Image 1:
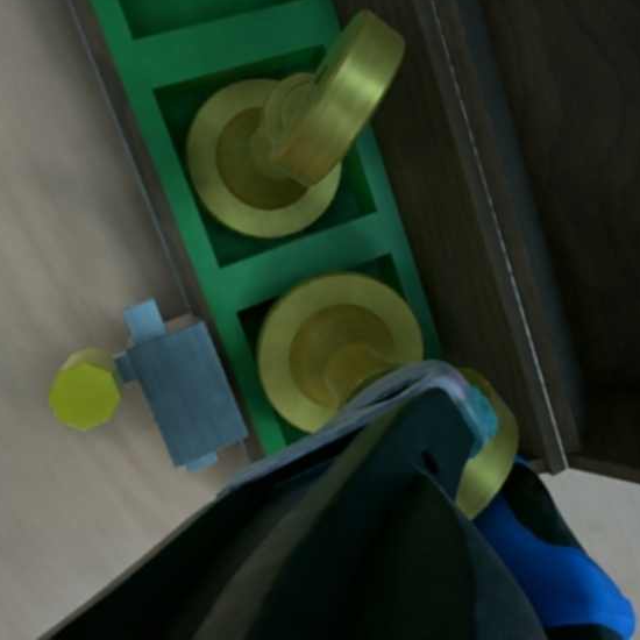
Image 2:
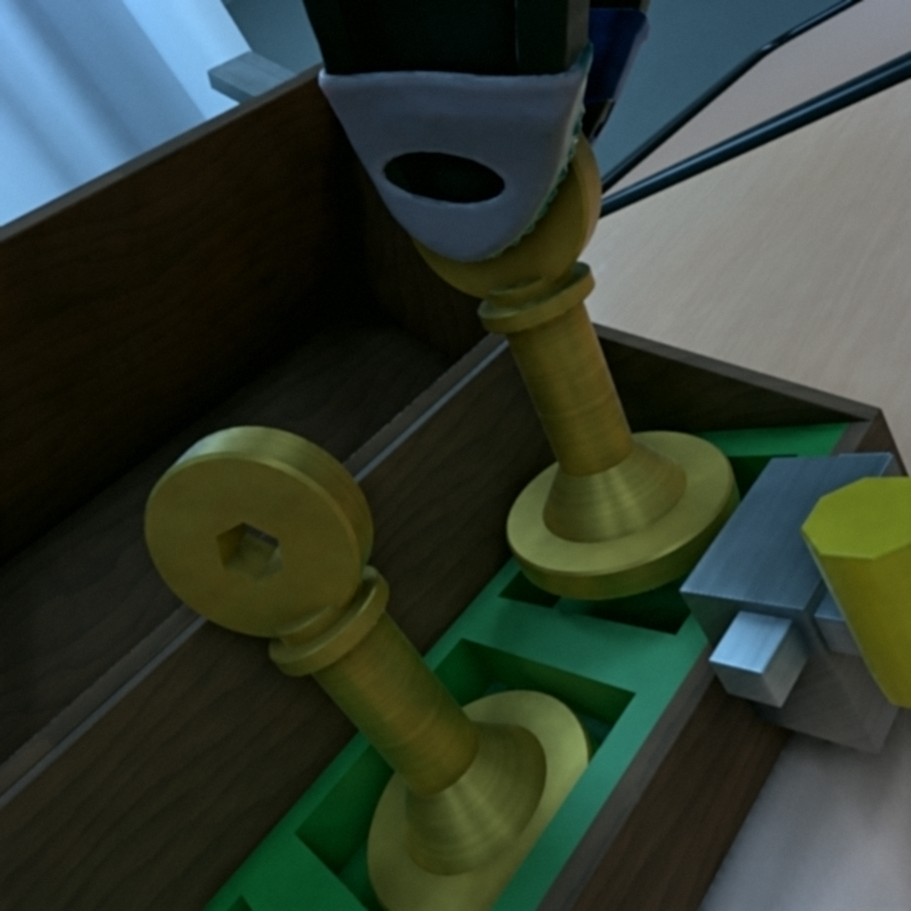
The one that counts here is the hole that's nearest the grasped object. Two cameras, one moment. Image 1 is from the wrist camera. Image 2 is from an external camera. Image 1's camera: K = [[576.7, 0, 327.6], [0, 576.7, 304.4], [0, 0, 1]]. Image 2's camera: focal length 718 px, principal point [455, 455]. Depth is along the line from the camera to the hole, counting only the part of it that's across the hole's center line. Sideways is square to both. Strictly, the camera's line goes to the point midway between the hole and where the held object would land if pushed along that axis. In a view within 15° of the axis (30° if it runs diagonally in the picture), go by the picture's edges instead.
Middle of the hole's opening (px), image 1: [343, 359]
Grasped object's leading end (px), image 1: [338, 351]
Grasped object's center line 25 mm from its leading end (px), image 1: [362, 381]
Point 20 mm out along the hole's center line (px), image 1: [373, 373]
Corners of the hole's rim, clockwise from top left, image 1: [234, 311], [391, 251], [439, 401], [295, 470]
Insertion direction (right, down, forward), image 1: [-0.31, -0.06, 0.95]
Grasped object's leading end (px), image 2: [622, 521]
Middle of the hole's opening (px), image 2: [638, 529]
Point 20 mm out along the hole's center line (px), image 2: [588, 444]
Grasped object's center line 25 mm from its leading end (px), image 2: [576, 402]
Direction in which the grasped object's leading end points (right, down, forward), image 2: [0.40, 0.81, 0.42]
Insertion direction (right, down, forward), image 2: [0.53, 0.78, 0.33]
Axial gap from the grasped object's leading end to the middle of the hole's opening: 5.8 mm
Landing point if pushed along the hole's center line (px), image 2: [636, 545]
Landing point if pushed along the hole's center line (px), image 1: [330, 348]
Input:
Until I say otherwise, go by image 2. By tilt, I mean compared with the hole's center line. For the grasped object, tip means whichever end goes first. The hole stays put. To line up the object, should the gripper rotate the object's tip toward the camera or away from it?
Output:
Rotate the tip 5° toward the camera.
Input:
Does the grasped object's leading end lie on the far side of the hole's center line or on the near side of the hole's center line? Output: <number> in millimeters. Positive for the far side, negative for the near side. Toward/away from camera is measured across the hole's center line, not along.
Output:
-4.3
